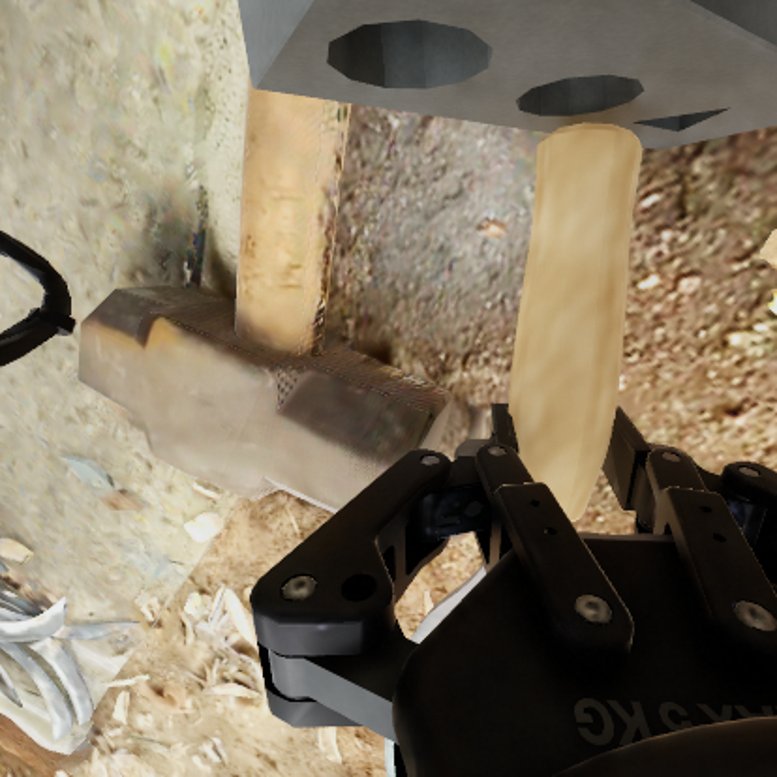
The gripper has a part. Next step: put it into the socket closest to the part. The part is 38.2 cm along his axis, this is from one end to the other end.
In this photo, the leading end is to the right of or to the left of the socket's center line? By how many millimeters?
right, 3.8 mm
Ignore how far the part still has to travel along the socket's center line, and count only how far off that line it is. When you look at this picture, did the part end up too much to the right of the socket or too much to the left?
right
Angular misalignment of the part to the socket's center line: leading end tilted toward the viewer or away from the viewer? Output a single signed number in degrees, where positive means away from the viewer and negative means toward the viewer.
8
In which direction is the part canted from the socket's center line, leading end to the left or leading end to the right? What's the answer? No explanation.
right
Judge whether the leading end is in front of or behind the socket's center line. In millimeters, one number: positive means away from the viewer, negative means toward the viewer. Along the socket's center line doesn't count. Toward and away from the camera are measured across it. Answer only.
16.9
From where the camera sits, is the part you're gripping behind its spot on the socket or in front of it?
Behind
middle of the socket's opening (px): (577, 98)
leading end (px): (589, 140)
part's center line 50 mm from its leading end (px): (572, 299)
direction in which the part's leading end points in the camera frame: [0.07, -0.98, -0.18]
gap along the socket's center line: 7.6 mm
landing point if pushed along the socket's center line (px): (590, 113)
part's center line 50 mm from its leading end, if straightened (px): (584, 298)
